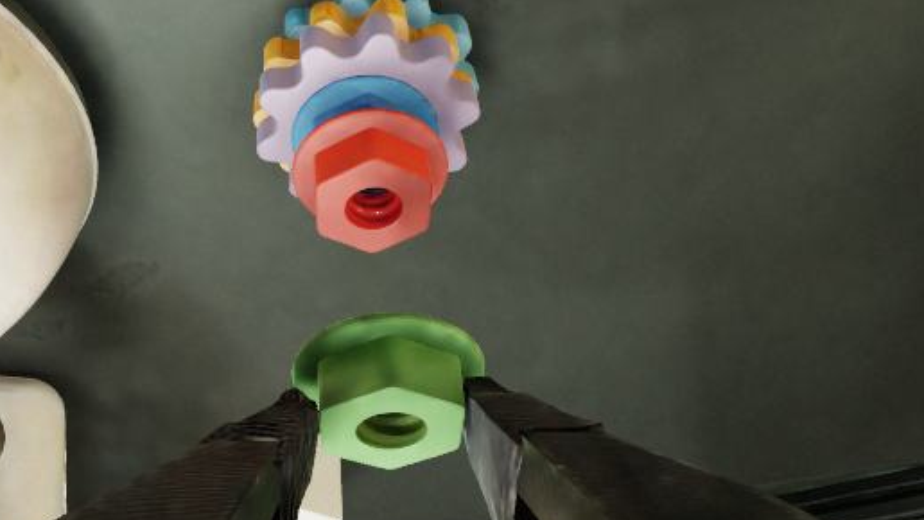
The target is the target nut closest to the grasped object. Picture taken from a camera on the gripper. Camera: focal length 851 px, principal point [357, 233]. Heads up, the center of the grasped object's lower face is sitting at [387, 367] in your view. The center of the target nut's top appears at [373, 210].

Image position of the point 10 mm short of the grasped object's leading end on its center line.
[390, 416]
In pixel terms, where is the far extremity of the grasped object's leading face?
[392, 417]
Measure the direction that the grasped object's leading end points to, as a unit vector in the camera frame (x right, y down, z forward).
[-0.02, -0.73, 0.68]
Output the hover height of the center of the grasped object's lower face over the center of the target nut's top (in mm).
39 mm
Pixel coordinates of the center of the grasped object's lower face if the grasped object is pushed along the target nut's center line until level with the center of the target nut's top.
[373, 215]
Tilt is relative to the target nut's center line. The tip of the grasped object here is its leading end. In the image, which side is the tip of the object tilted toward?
Right
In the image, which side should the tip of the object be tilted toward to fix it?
Left
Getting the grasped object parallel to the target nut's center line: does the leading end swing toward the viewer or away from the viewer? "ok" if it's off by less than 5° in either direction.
ok
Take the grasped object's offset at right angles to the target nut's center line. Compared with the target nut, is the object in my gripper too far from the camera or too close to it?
It's too far from the camera.
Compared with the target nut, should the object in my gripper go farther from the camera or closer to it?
It should go closer to the camera.
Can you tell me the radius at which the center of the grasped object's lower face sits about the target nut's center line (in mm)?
2 mm
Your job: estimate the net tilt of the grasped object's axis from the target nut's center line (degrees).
2°
